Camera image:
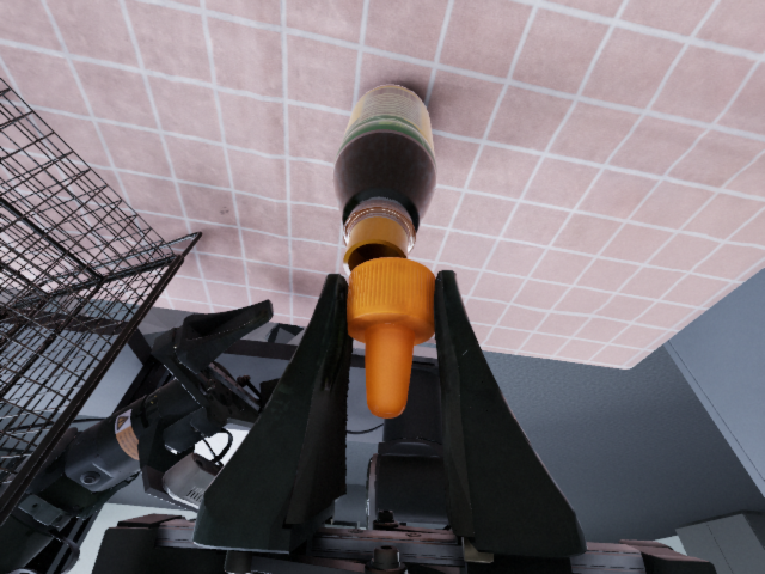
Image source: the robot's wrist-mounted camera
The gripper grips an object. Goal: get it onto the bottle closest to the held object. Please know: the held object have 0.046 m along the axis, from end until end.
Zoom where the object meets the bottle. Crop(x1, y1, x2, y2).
crop(250, 210, 510, 470)
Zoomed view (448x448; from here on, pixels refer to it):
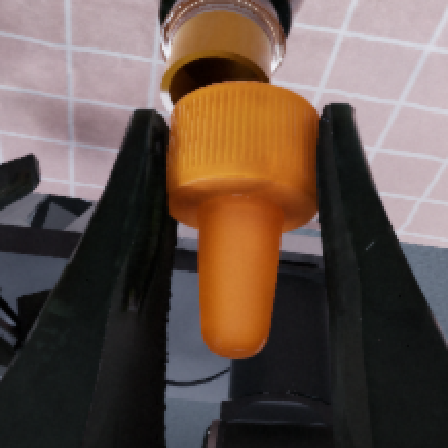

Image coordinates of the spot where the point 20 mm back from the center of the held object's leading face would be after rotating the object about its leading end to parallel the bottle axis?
[241, 199]

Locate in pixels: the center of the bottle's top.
[216, 95]

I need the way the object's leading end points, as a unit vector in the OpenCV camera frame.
[0.04, -0.86, 0.51]

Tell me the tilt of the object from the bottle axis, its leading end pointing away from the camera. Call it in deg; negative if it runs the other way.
-14

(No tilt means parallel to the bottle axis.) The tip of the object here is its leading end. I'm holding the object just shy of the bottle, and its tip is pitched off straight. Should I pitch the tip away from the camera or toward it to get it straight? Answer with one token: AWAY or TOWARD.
AWAY

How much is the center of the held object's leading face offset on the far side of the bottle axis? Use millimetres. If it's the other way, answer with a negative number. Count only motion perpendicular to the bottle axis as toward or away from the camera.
-2.4

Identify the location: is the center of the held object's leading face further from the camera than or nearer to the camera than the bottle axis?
Nearer

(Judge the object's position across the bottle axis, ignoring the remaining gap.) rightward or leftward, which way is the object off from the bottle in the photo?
rightward

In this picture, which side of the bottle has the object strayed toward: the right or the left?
It has strayed toward the right.

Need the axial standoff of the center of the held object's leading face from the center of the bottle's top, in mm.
10.9

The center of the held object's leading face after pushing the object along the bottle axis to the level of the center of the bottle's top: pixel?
[246, 89]

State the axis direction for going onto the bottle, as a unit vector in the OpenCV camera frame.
[0.05, -0.70, 0.71]

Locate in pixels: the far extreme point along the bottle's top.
[214, 135]

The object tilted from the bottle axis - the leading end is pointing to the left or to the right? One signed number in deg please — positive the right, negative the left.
-1
